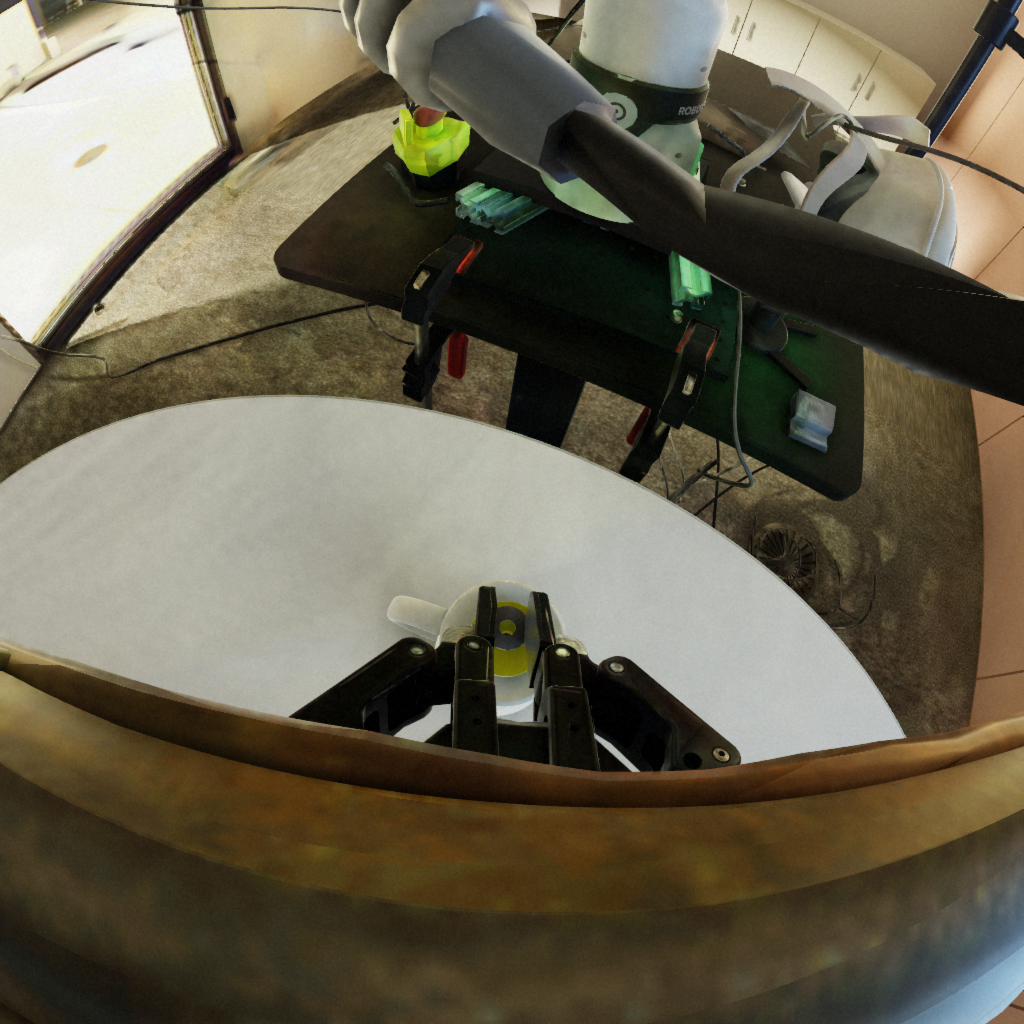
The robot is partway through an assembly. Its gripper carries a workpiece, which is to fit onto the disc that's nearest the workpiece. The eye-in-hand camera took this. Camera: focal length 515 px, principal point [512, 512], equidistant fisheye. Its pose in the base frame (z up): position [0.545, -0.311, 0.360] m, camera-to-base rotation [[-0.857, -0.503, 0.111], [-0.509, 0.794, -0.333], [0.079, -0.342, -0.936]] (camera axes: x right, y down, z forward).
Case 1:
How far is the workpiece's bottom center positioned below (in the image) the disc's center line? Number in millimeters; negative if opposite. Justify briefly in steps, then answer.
Bottom at [507, 628], disc at [507, 638]
Gap along the axis ≈ 24.1 mm
Pushed straight on, it lands at [503, 634]
Its miss has a component of 3.6 px up in the image
Scale that way ≈ 2.09 px/mm
Offset = 3.6 / 2.09 = 1.7 mm
Final answer: -1.7
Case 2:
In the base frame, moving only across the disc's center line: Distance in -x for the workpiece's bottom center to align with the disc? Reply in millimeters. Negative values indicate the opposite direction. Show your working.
Move right ≈ 1.9 mm, along [-0.86, -0.51, 0.00]
Move down in the image ≈ 1.7 mm, along [-0.51, 0.86, 0.00]
x: 1.9 × -0.86 + 1.7 × -0.51 = -2.5 mm
Final answer: 2.5
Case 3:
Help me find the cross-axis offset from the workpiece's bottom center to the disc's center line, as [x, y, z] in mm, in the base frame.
[-2.5, 0.5, 0.0]
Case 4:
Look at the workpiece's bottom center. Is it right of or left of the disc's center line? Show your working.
Bottom at [507, 628], disc at [507, 638]
Gap along the axis ≈ 24.1 mm
Pushed straight on, it lands at [503, 634]
Its miss has a component of 4.0 px left
Scale that way ≈ 2.12 px/mm
Offset = 4.0 / 2.12 = 1.9 mm
Final answer: Left
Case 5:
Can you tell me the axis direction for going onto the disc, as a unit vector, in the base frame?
[0.00, 0.00, -1.00]
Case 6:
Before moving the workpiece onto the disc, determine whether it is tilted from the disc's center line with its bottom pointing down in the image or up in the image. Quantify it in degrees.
Can't tell exactly from this view: probably between 19° up and 28° down. I'd look again from closer, or from another side.
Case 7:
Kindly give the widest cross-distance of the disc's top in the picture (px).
77
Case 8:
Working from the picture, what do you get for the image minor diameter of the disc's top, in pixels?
75
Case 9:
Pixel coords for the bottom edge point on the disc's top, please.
[507, 676]
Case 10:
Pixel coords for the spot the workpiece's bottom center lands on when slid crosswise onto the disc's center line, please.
[511, 632]
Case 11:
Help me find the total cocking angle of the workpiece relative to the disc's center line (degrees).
5
